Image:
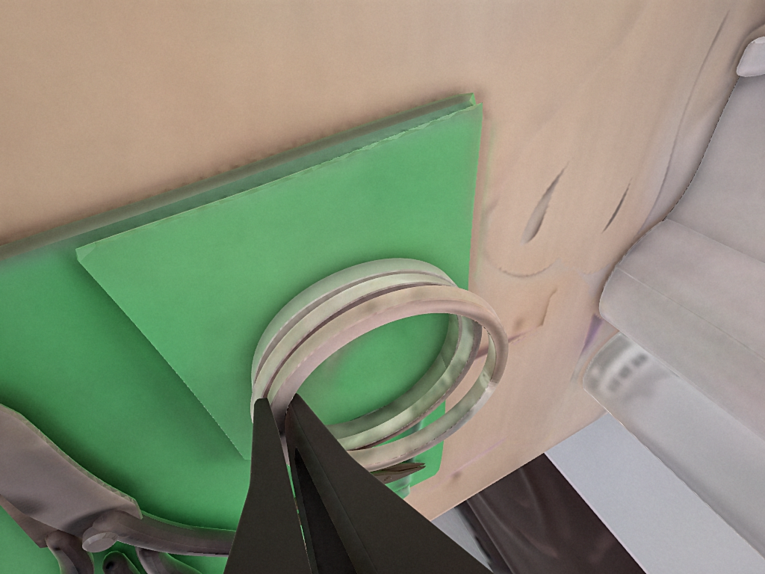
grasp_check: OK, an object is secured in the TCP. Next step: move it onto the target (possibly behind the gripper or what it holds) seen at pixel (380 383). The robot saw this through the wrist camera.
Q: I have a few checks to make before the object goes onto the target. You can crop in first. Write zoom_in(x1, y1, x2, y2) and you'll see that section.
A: zoom_in(130, 174, 530, 574)
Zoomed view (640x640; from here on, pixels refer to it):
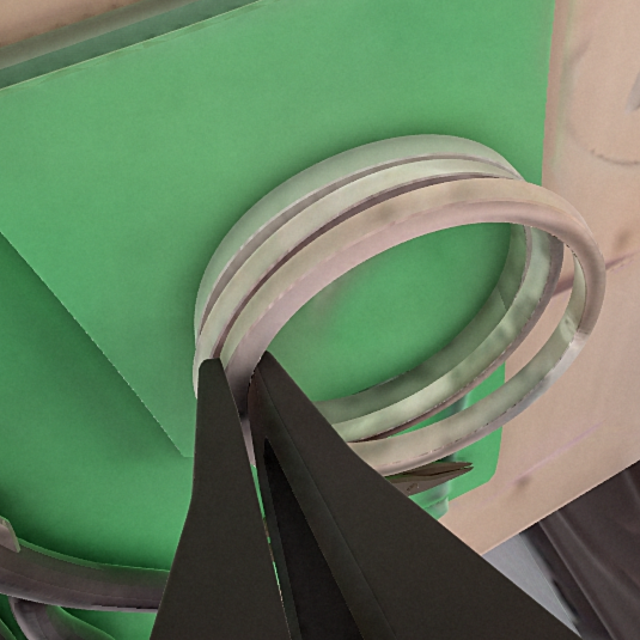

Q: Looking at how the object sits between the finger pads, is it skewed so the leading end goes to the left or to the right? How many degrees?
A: Left, 1°

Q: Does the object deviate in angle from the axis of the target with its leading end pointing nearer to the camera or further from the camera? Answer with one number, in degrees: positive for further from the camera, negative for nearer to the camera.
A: 0

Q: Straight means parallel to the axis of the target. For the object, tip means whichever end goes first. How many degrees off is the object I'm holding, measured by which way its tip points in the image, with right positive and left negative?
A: 5°

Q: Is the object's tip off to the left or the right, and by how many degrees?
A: The right, 5°

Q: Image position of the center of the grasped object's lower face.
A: (422, 339)

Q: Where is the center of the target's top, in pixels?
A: (401, 335)

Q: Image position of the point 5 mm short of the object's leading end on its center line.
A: (431, 357)

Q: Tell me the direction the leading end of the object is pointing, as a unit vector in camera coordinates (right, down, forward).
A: [-0.37, -0.60, 0.70]

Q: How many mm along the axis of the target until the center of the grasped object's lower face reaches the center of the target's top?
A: 4 mm

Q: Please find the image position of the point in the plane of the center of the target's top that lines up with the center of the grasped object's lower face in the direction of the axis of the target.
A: (415, 327)

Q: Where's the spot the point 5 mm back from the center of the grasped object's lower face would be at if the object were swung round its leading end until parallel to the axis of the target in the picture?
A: (433, 356)

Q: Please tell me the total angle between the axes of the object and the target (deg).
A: 5°

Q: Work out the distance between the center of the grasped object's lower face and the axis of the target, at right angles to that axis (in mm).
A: 3 mm
